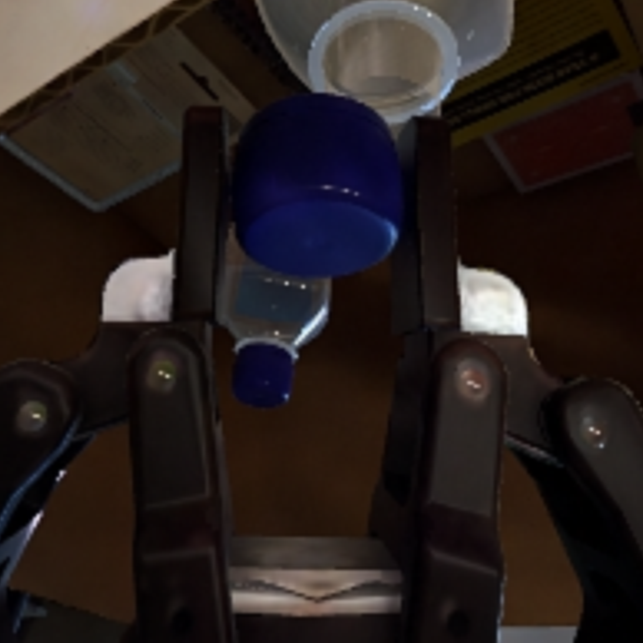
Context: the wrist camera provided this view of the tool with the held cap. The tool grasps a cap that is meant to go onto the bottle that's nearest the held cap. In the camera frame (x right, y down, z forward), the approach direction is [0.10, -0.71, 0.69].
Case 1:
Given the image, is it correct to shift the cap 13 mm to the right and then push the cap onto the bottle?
Not yet. Tilt the cap's tail end 6° to the left and 6° toward the viewer, pivoting on its leading end. Then make that move, and push it straight on.
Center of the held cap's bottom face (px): (315, 145)
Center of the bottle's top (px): (382, 122)
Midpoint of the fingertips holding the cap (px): (318, 124)
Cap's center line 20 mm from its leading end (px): (317, 232)
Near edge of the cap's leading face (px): (315, 89)
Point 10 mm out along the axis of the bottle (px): (382, 156)
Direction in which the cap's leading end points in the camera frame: [0.00, -0.78, 0.62]
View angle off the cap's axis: 50°
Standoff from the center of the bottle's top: 8 mm
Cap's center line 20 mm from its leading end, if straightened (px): (306, 224)
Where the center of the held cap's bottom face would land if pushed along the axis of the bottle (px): (317, 120)
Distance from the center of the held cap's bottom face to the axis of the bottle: 13 mm
